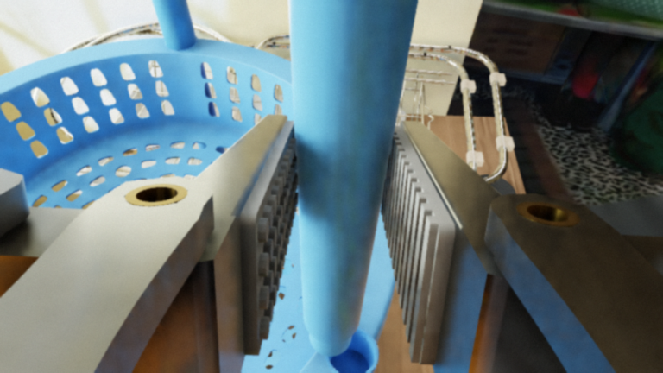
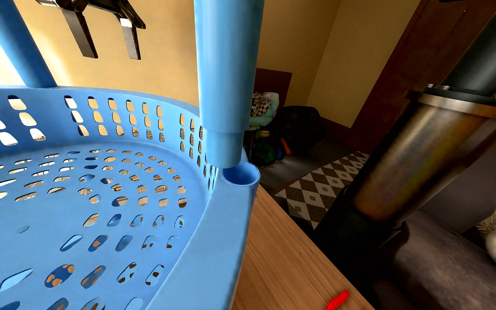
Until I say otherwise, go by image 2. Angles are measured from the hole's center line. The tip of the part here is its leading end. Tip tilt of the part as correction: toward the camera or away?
As correction, the tip should be tilted 3° away from the camera.
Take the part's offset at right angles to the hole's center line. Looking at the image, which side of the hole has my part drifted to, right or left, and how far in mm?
Left, 9.5 mm
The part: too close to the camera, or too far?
Too close
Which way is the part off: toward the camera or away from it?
Toward the camera, 2.1 mm.
